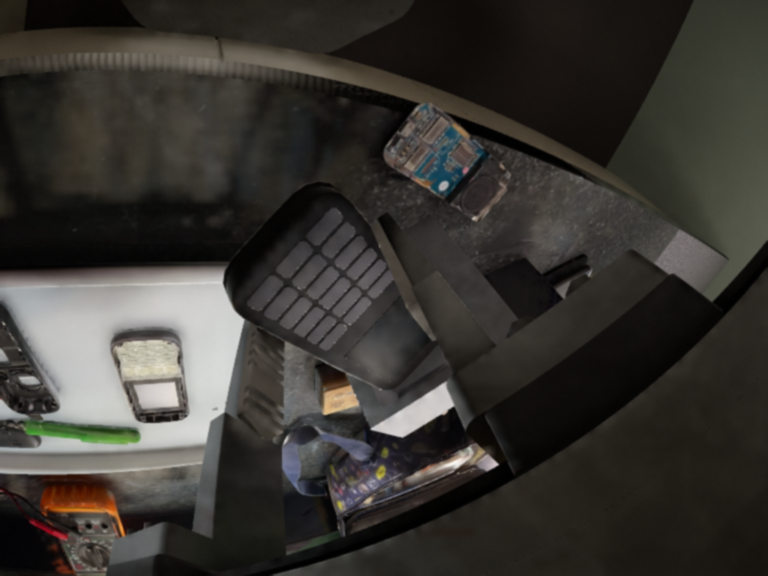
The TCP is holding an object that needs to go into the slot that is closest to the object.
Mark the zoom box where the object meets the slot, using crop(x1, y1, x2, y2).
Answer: crop(170, 130, 520, 480)
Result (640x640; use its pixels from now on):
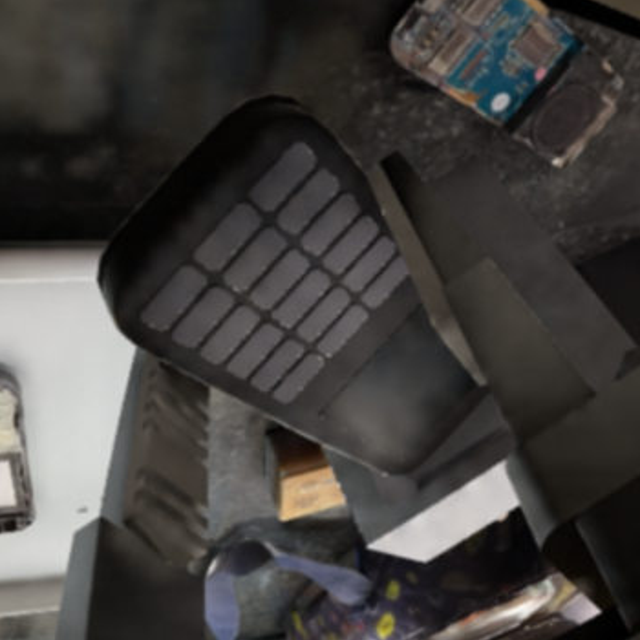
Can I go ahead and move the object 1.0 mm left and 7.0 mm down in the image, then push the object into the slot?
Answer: No. Roll the object 13° clockwise, as seen from its tail end. Then make that move, and push it straight in.
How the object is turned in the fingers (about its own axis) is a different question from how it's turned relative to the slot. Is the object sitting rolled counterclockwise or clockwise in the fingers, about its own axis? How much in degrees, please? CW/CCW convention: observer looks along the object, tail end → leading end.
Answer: 16° counterclockwise
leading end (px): (446, 409)
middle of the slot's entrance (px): (447, 437)
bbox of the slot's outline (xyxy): [362, 362, 537, 510]
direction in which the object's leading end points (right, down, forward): [0.43, 0.44, 0.79]
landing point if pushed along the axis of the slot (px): (450, 412)
